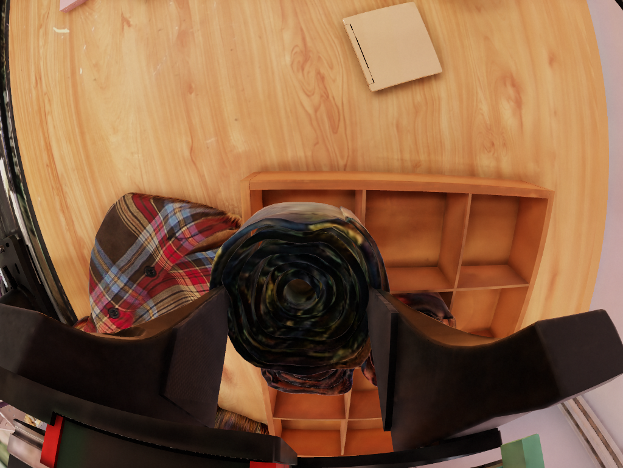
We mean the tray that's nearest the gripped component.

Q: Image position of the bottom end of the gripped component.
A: [304, 262]
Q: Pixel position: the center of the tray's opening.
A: [306, 243]
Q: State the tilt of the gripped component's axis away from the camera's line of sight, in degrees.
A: 19°
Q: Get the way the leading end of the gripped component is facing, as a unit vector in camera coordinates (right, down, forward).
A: [0.02, -0.24, 0.97]
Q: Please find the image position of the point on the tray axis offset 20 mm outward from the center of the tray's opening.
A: [305, 253]
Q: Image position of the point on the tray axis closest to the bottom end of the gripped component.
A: [303, 261]
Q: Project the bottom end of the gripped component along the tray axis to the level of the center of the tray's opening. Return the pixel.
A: [306, 244]
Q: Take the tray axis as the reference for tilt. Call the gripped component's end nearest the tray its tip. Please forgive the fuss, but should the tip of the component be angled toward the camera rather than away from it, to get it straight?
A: Yes
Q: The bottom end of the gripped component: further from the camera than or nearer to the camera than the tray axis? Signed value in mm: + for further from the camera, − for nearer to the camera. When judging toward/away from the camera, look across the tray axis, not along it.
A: 0.6
